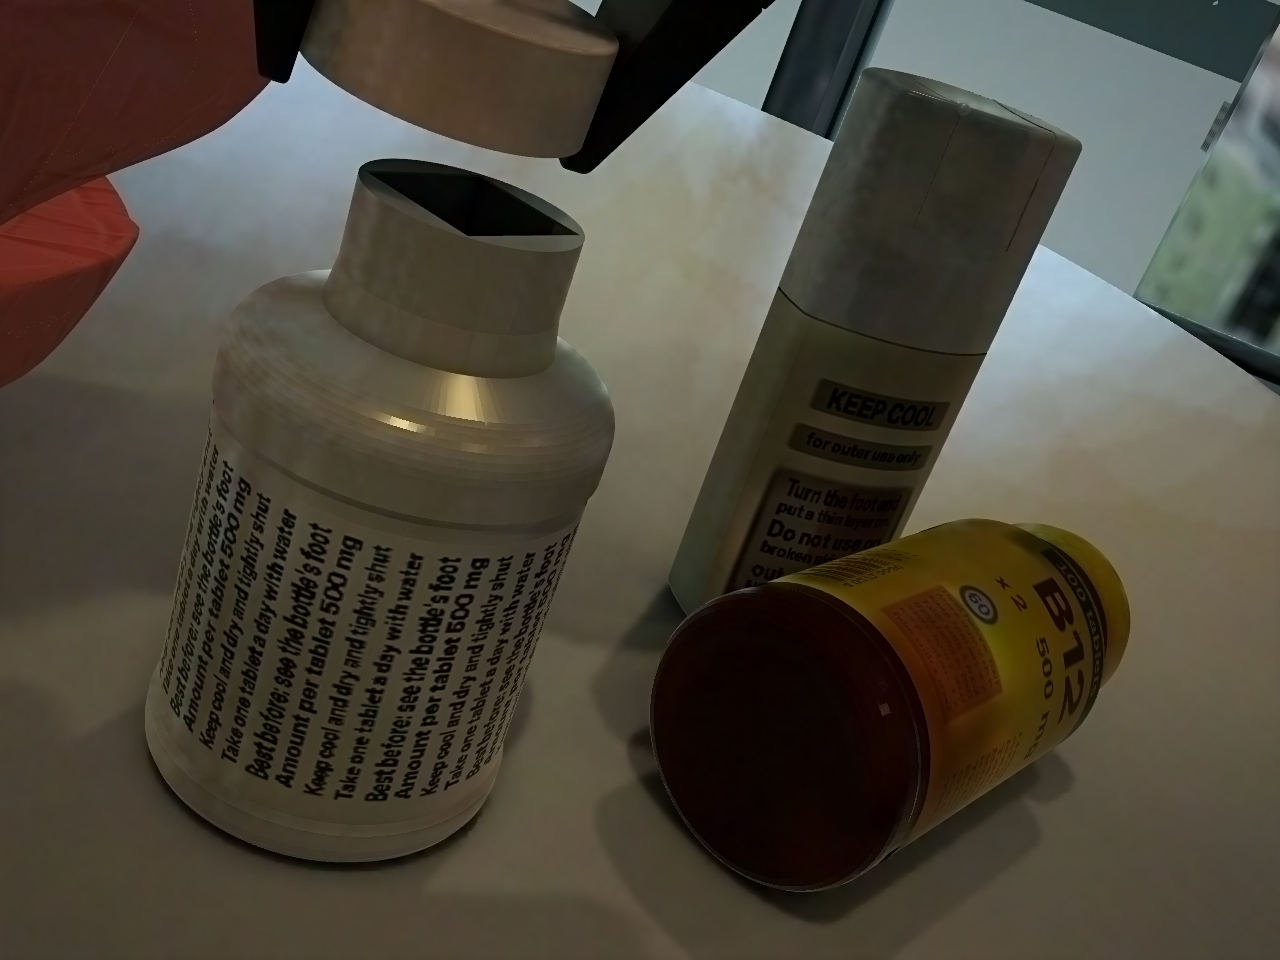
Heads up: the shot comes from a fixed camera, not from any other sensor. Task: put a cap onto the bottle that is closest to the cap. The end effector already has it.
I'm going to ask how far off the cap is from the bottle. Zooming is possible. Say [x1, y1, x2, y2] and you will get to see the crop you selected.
[130, 0, 750, 620]
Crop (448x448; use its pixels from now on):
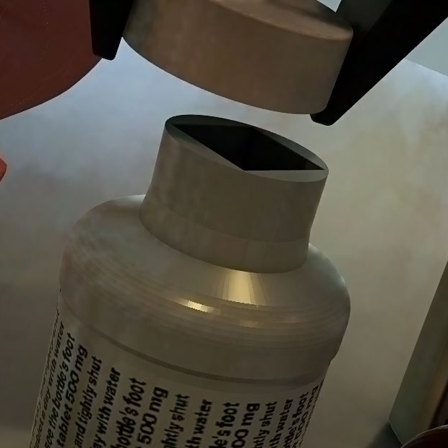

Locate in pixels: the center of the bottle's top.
[248, 146]

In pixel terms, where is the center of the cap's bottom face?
[227, 65]

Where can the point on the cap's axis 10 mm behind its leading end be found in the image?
[243, 13]

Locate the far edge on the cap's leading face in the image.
[235, 41]

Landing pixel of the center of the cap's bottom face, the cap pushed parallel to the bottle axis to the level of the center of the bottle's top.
[211, 124]

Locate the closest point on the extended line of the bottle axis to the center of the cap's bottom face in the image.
[265, 86]

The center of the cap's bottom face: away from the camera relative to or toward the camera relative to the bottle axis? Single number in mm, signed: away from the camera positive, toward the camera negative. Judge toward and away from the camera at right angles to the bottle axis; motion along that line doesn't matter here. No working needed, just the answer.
7

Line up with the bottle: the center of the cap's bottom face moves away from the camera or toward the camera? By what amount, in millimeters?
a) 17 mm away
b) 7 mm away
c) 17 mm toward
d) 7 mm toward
d

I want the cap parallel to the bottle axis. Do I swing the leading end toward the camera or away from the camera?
Toward

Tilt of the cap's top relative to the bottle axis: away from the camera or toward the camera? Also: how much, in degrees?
Toward, 3 degrees

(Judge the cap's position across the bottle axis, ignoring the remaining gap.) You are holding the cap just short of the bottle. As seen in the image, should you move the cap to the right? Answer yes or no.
Yes

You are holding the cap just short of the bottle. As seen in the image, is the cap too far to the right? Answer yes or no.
No

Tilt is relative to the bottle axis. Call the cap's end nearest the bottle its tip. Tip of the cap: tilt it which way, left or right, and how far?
3° to the right

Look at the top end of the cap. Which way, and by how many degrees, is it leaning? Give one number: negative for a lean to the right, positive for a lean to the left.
-3°
